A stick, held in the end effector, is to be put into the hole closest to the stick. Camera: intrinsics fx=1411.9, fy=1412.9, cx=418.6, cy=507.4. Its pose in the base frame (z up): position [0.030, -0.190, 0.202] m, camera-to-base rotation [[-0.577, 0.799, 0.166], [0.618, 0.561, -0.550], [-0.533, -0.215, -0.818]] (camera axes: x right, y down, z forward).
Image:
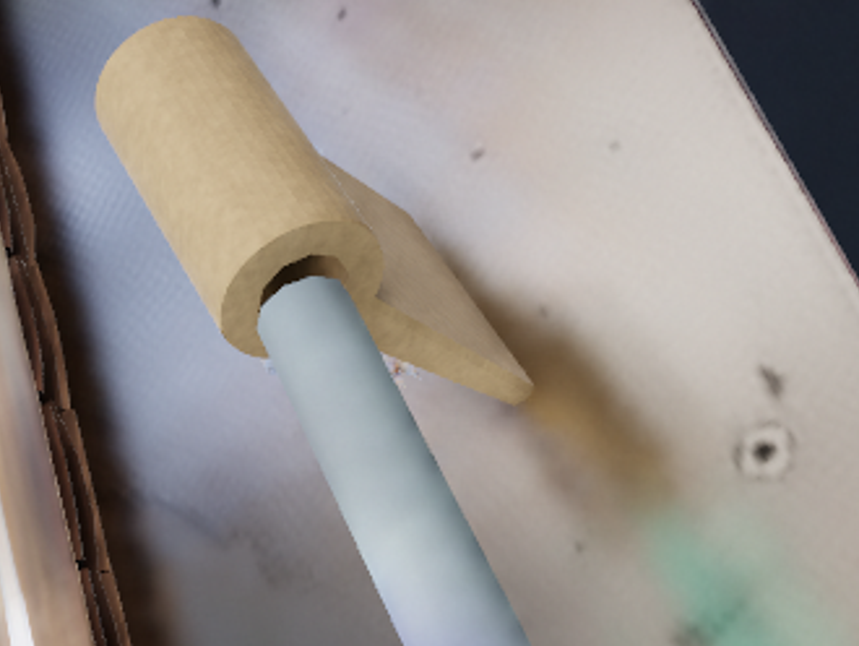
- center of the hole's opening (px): [304, 292]
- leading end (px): [303, 312]
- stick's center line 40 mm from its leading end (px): [425, 559]
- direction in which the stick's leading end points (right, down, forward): [-0.39, -0.78, 0.49]
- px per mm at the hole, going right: 7.3
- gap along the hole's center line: 9.0 mm
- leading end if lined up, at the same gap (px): [332, 336]
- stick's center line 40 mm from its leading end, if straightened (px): [450, 543]

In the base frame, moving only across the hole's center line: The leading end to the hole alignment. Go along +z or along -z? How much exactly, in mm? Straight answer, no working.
-z, 7.7 mm

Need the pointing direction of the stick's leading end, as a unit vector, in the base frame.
[-0.32, -0.95, -0.02]

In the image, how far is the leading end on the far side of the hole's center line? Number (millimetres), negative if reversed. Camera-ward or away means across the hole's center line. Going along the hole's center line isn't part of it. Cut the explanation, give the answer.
-7.6

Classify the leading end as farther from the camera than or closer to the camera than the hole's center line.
closer

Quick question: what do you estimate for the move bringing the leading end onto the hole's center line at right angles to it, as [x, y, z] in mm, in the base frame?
[1.1, -0.3, -7.7]

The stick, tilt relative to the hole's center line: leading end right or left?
right

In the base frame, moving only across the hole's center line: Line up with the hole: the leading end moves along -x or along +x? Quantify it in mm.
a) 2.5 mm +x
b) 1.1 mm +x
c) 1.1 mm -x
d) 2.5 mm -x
b
